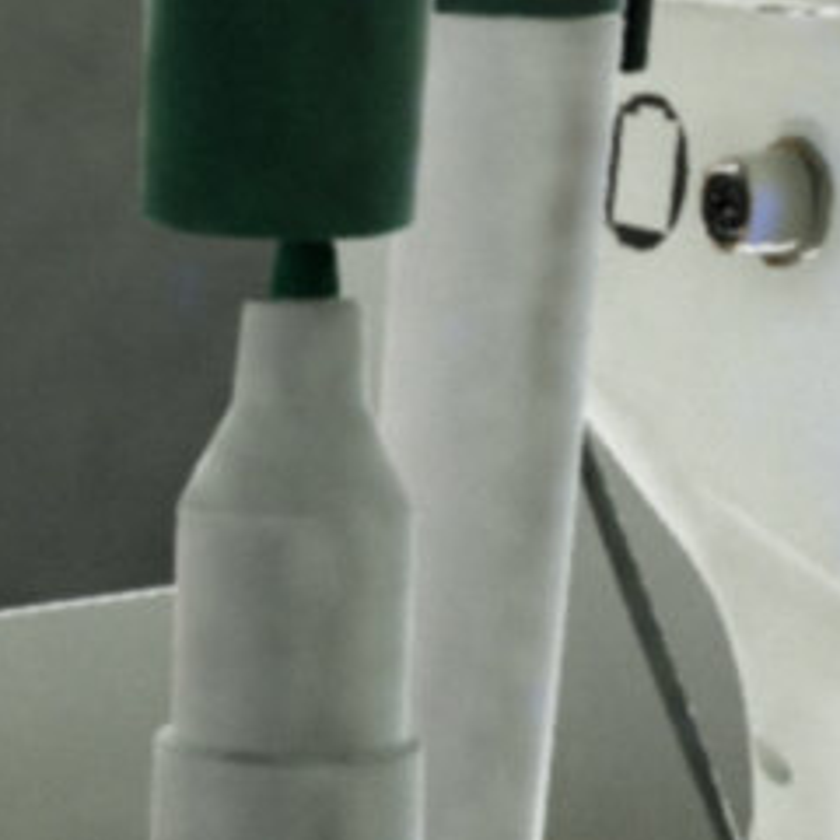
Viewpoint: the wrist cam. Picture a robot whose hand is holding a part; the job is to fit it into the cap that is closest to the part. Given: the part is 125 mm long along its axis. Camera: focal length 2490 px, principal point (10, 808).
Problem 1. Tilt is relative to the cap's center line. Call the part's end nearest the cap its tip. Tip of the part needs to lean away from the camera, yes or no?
No

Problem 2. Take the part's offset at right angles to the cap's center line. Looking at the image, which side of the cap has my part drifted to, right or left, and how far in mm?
Right, 1.8 mm

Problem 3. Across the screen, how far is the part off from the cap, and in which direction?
1.8 mm to the right

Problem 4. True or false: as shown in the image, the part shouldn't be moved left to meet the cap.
False
